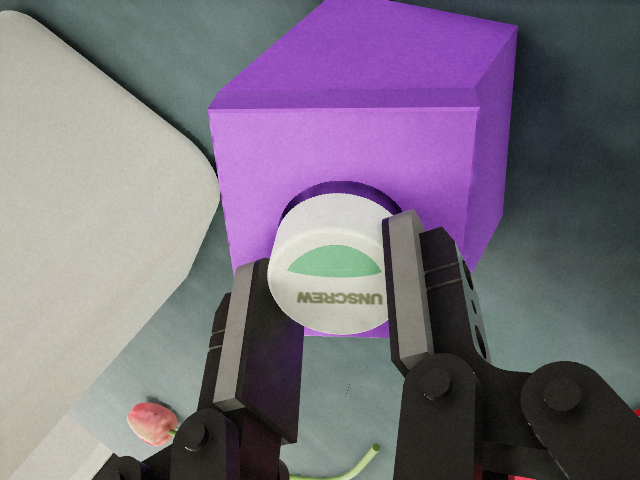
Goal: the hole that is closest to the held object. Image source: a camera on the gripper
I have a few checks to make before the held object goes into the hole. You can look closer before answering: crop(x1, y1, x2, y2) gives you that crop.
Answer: crop(220, 130, 460, 370)
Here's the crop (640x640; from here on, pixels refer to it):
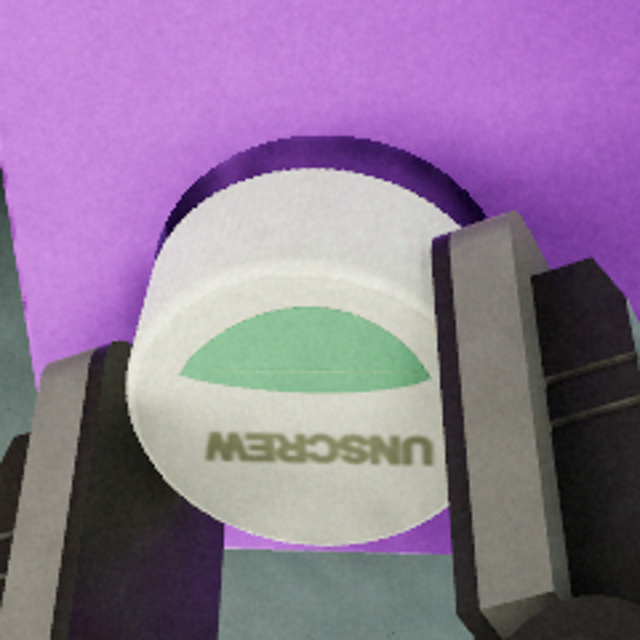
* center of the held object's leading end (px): [323, 316]
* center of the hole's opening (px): [328, 290]
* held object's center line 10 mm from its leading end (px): [312, 387]
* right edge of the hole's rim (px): [506, 309]
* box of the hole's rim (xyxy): [154, 134, 508, 429]
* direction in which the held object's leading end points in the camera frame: [0.12, -0.59, 0.80]
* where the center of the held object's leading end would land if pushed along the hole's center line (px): [326, 291]

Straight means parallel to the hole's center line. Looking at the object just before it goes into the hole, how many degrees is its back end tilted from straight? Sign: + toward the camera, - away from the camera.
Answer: -2°

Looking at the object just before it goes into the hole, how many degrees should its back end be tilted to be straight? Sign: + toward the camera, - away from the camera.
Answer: +2°

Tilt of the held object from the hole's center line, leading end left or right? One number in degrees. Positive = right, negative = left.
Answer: 1
